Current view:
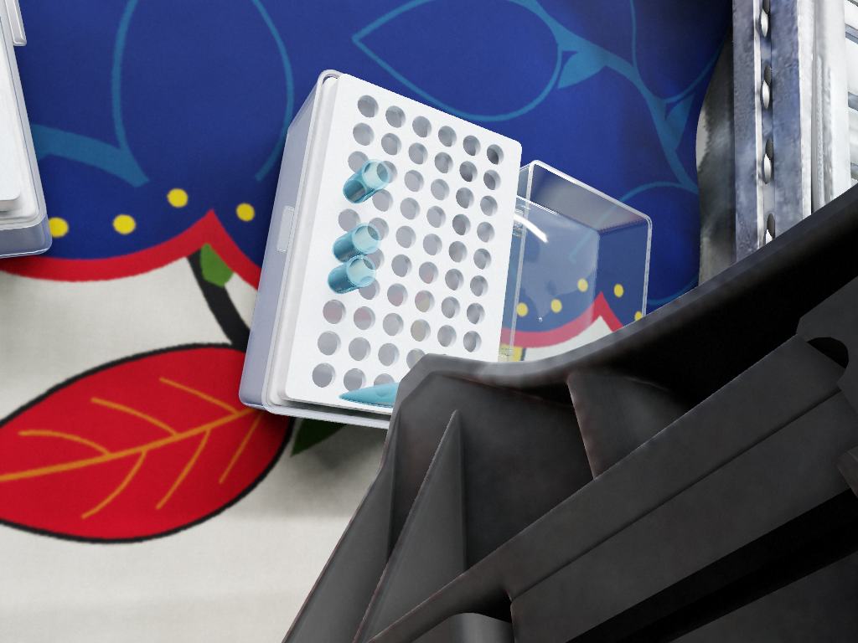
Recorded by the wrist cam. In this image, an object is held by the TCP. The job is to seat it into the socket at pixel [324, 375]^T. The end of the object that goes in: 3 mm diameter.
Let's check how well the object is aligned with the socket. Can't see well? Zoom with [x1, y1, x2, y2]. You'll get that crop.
[290, 350, 390, 450]
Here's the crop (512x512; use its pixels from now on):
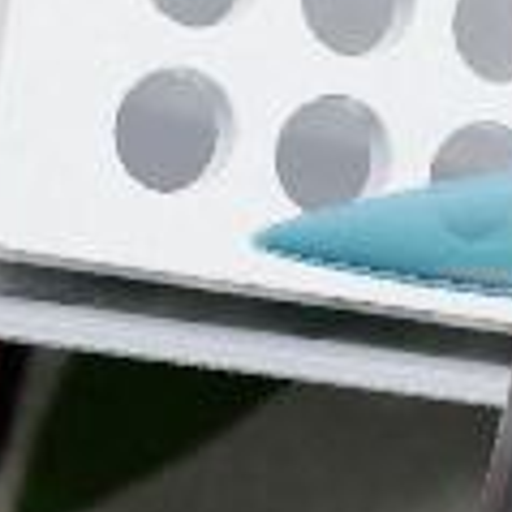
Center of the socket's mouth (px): [176, 132]
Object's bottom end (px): [261, 239]
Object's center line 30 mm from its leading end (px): [454, 236]
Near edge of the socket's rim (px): [114, 132]
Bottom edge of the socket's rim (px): [176, 196]
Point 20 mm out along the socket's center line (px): [286, 125]
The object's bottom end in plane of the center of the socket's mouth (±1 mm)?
No
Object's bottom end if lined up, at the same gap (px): [193, 131]
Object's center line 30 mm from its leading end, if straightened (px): [449, 245]
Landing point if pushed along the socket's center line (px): [243, 239]
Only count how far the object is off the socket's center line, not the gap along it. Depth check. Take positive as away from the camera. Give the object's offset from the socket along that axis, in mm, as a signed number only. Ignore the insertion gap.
+4.3
